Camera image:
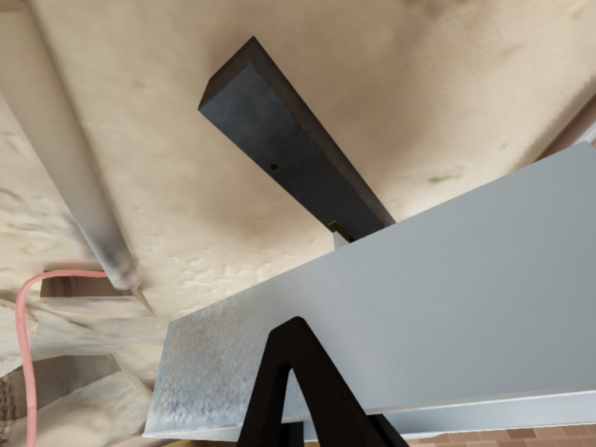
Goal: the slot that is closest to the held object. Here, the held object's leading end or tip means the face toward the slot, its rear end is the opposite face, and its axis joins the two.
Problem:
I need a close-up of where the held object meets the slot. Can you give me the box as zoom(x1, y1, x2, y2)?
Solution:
zoom(200, 180, 460, 440)
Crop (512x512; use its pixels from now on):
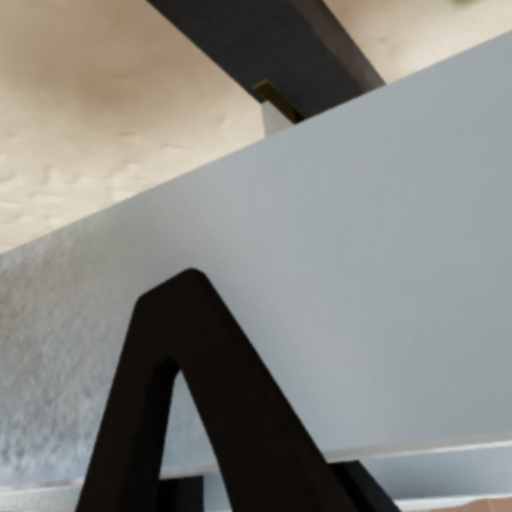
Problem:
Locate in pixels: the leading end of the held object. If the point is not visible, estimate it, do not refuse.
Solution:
[284, 120]
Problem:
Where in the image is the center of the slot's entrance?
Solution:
[283, 106]
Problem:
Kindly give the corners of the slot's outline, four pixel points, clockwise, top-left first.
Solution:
[254, 88], [268, 81], [309, 122], [297, 128]
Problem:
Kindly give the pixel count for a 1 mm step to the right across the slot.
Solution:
3.2
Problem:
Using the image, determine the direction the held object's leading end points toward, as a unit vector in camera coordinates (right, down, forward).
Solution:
[-0.03, -0.76, 0.65]
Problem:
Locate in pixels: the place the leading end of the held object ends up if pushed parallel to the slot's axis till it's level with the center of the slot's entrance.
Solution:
[283, 114]
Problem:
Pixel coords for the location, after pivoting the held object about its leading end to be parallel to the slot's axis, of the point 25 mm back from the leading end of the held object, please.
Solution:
[298, 190]
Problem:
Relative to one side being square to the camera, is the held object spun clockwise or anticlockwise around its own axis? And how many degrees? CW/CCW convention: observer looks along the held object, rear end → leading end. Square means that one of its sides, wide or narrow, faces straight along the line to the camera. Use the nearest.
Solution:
25° anticlockwise
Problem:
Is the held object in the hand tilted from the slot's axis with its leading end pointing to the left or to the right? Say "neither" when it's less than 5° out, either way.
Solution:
neither
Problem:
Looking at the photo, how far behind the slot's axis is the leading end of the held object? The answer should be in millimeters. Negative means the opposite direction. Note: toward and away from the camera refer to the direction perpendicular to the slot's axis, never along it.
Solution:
4.3
